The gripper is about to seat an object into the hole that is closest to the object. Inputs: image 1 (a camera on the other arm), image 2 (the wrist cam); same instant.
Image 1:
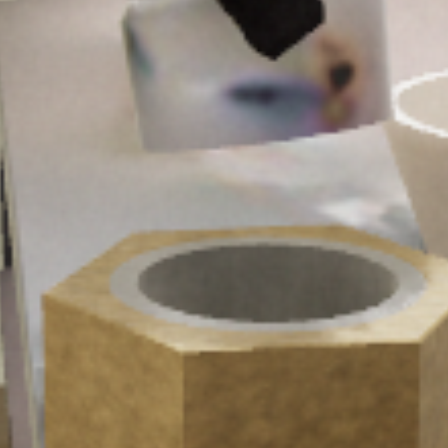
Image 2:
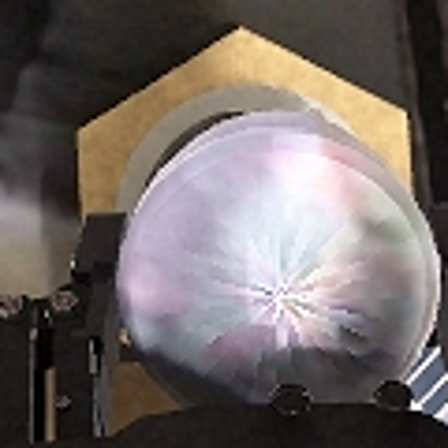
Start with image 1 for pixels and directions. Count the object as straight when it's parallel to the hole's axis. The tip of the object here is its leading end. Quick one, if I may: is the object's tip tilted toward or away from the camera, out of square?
Toward
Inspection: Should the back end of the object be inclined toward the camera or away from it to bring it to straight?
The back end should be inclined 9.5° toward the camera.
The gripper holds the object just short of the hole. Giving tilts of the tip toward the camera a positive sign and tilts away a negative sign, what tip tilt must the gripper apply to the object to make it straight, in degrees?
-9.5°
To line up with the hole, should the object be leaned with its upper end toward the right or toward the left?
Its upper end should be leaned toward the right.
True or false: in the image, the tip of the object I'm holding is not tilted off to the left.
True
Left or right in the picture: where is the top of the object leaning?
Left
